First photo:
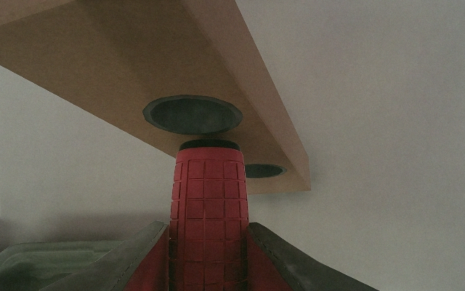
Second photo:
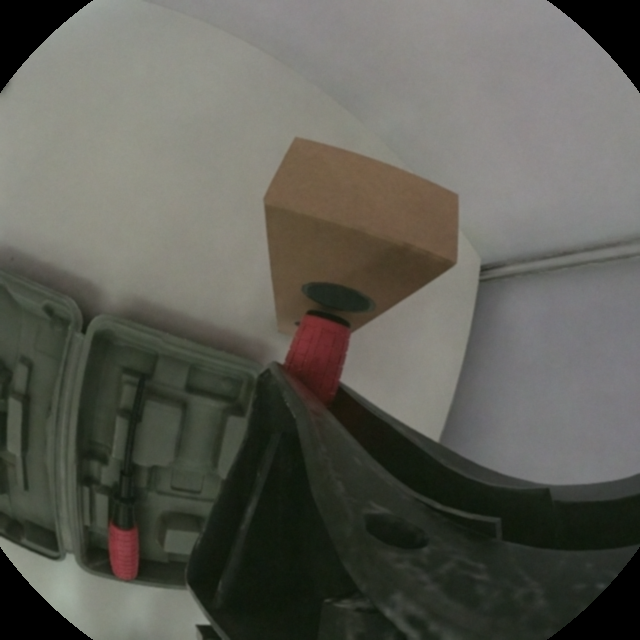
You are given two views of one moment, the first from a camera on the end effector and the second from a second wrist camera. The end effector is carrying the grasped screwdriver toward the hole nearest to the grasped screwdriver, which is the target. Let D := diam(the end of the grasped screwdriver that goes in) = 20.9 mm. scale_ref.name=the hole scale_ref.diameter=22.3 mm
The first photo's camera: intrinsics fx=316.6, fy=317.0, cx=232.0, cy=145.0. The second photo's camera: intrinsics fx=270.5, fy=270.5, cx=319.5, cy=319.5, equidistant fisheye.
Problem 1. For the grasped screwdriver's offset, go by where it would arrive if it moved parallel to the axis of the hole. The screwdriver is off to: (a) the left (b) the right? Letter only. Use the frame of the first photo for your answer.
b

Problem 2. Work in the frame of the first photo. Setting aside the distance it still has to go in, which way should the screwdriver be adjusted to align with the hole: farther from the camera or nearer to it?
Nearer

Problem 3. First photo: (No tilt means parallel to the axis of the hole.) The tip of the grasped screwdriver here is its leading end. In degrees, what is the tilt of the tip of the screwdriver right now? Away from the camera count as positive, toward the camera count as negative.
-7°

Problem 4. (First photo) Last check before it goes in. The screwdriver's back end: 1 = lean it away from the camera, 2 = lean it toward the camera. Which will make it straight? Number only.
2

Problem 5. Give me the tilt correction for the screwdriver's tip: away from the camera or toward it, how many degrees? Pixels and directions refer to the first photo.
Away from the camera, 7°
